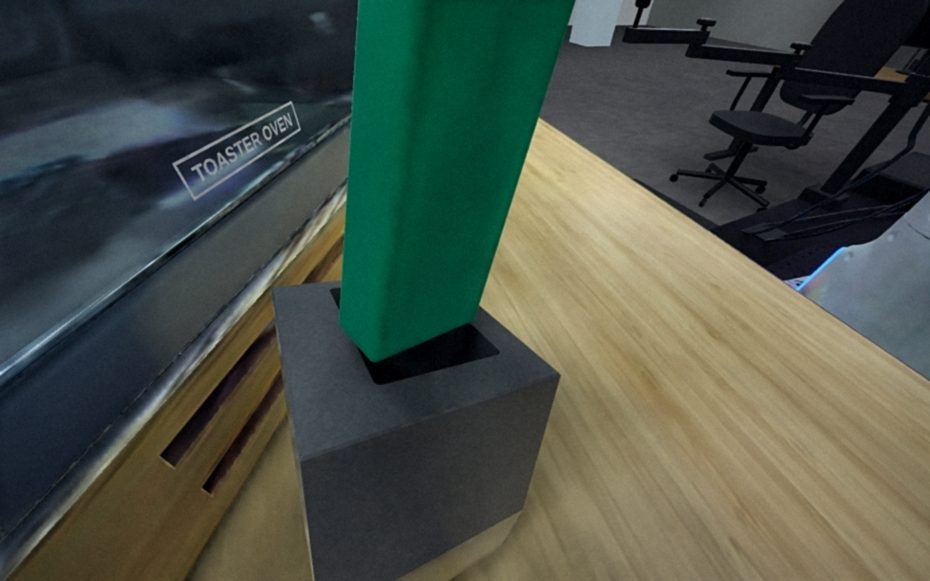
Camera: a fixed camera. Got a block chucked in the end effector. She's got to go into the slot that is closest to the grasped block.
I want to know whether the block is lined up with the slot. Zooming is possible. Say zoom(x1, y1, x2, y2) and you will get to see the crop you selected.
zoom(140, 10, 640, 510)
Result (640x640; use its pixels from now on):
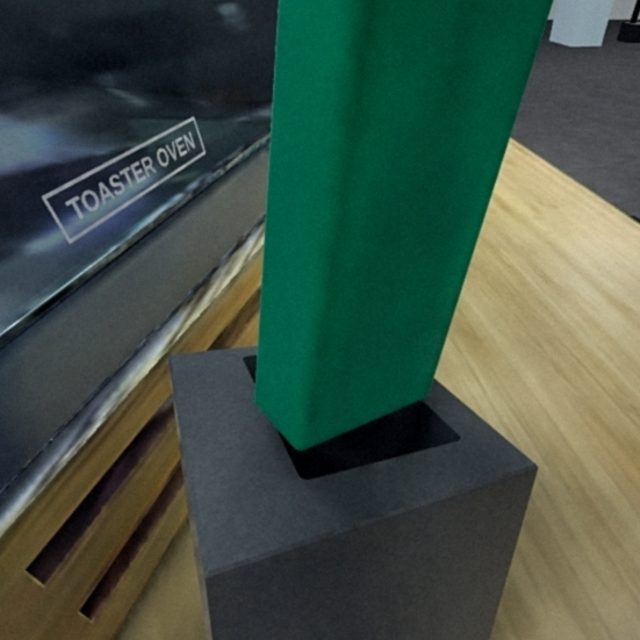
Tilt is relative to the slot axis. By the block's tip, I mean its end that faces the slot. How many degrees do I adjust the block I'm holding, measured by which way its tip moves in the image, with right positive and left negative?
7°
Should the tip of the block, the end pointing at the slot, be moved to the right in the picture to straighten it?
Yes
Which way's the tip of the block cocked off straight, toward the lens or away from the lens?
Away
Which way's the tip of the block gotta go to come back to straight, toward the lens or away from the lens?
Toward
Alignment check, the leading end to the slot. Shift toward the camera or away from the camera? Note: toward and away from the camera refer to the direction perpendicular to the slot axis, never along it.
toward
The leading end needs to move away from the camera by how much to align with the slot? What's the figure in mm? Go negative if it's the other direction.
-1.6
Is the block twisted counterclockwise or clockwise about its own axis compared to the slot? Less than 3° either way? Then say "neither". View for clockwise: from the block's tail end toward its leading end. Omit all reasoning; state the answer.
counterclockwise
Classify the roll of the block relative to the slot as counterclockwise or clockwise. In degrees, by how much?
counterclockwise, 16°
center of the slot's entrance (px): (371, 434)
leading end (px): (347, 401)
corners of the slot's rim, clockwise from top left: (276, 428), (422, 400), (463, 439), (301, 481)
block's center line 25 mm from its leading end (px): (373, 272)
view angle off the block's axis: 52°
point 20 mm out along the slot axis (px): (380, 332)
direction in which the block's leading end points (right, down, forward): [-0.23, 0.83, 0.51]
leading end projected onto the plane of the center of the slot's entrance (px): (346, 427)
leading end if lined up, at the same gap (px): (374, 407)
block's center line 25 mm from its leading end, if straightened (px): (355, 263)
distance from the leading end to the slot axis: 5.0 mm
